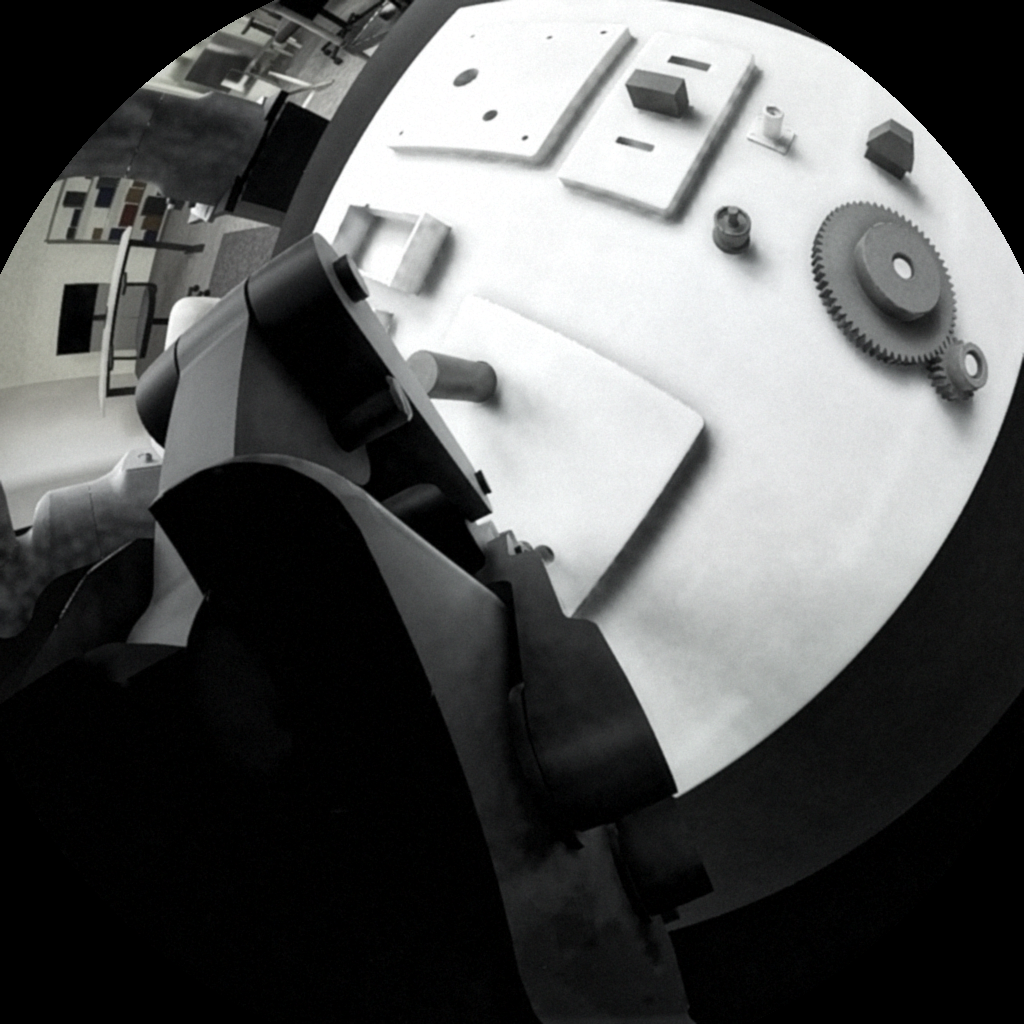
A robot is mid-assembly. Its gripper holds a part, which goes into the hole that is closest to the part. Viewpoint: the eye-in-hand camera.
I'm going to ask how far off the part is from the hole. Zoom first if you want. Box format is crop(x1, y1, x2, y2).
crop(470, 490, 570, 590)
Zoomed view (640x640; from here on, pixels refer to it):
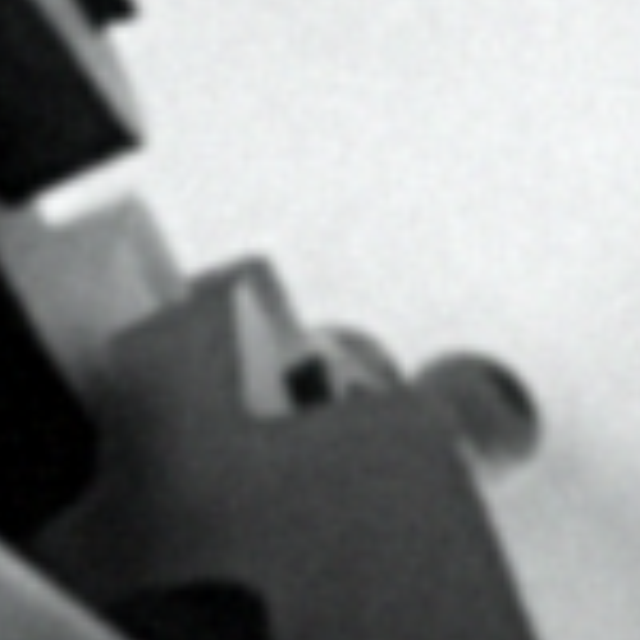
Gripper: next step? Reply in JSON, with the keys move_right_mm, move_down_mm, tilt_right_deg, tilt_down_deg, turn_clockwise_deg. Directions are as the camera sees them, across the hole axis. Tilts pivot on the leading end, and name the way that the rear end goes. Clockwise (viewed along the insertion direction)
{"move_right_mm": 5.3, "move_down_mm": 3.7, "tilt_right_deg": -10, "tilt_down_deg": -3, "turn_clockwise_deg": 0}
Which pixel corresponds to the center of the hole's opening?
[469, 424]
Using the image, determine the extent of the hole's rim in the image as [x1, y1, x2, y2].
[401, 352, 538, 494]
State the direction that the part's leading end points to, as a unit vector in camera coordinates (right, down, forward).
[0.30, -0.27, 0.92]
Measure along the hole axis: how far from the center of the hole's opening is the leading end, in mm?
7 mm
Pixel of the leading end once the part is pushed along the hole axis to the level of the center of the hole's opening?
[390, 354]
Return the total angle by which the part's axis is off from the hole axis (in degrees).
10°
